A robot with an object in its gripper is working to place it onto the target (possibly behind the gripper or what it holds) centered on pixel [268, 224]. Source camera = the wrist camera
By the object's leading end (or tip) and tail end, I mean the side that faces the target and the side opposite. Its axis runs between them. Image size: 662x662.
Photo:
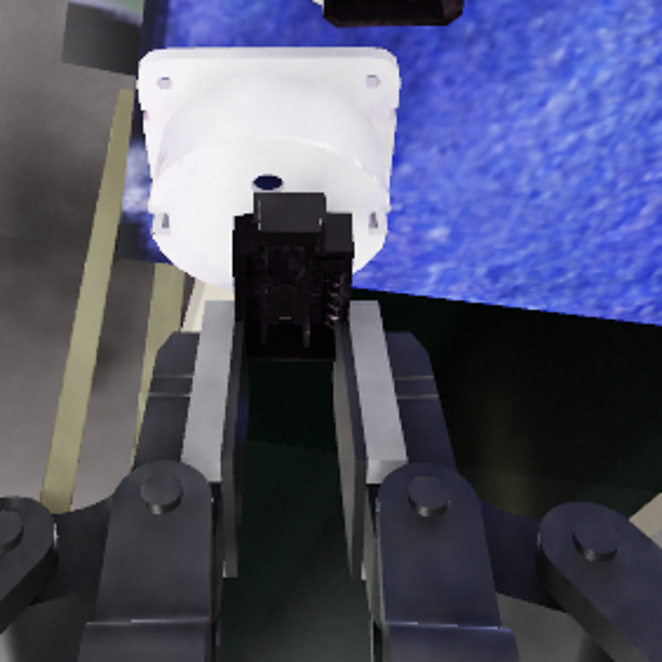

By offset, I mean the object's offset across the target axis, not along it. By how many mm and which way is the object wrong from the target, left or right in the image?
3.8 mm right

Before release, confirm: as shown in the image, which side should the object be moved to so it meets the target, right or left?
Left

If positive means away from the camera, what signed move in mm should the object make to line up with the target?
+4.8 mm
